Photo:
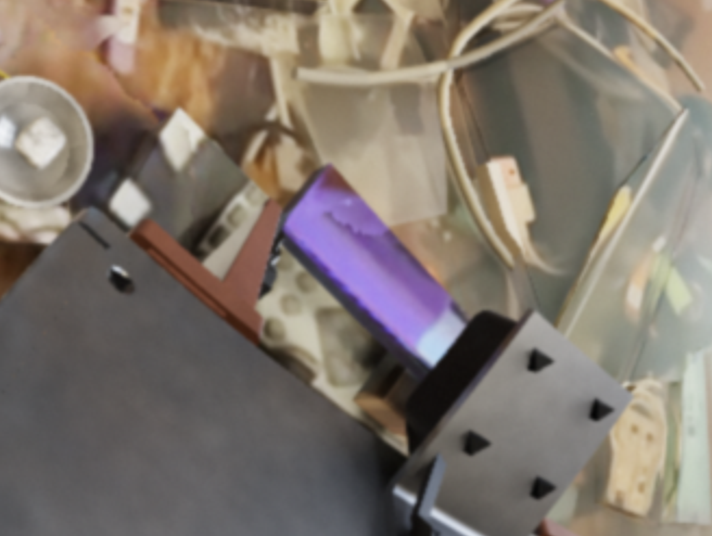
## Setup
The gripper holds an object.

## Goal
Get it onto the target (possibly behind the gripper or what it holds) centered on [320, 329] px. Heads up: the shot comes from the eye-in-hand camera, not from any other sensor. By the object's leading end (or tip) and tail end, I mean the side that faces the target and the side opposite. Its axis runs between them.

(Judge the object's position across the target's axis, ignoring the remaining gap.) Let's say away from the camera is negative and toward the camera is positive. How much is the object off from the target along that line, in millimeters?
-4.0 mm
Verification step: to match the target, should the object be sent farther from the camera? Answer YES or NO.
NO
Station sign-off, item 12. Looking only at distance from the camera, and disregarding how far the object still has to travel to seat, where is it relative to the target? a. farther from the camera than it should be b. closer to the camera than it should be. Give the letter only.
a
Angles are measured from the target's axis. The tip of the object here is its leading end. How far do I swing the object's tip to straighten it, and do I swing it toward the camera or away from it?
5°, toward the camera
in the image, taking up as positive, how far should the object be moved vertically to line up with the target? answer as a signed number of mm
-10.3 mm
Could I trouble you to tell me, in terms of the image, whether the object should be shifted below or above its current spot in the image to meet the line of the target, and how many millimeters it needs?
Below, 10.3 mm
